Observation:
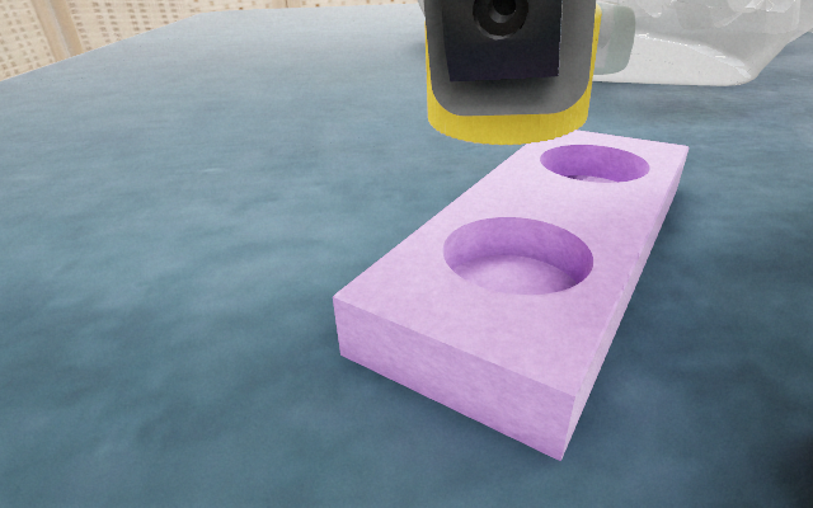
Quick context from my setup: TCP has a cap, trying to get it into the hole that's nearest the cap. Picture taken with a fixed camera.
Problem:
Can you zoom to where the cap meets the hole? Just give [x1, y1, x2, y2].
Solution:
[310, 20, 640, 350]
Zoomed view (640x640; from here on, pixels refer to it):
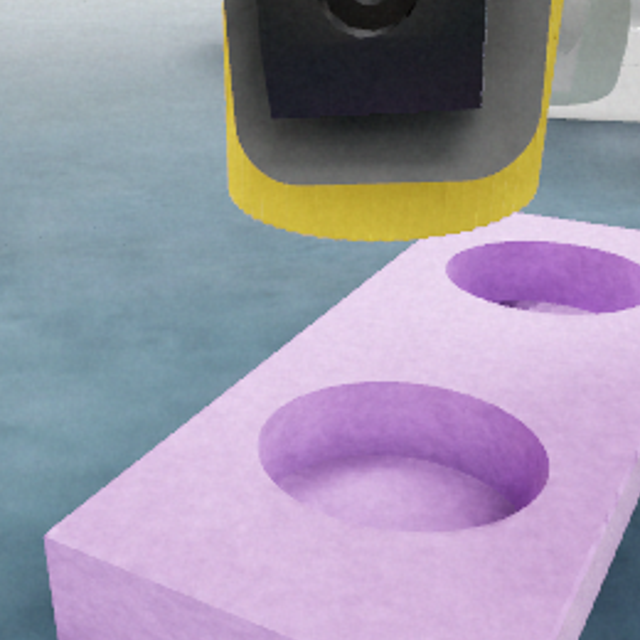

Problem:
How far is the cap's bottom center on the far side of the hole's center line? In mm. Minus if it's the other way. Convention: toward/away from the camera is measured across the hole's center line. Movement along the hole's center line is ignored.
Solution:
0.5

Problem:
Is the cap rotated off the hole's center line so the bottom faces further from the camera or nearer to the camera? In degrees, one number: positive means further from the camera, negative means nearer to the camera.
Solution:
4

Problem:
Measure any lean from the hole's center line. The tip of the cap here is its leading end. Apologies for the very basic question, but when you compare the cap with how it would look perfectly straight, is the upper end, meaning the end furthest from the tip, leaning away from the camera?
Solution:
No

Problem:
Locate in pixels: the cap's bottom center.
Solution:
(378, 183)

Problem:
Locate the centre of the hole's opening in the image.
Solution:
(399, 447)

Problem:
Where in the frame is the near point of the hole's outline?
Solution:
(394, 531)

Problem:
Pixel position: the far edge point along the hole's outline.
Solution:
(403, 382)

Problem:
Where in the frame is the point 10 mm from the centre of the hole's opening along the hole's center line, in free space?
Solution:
(407, 368)

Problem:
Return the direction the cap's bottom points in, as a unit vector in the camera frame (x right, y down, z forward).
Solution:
[0.07, 0.81, 0.58]

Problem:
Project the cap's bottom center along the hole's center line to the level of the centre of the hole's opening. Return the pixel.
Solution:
(358, 441)

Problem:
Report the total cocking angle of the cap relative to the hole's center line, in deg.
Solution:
4 degrees
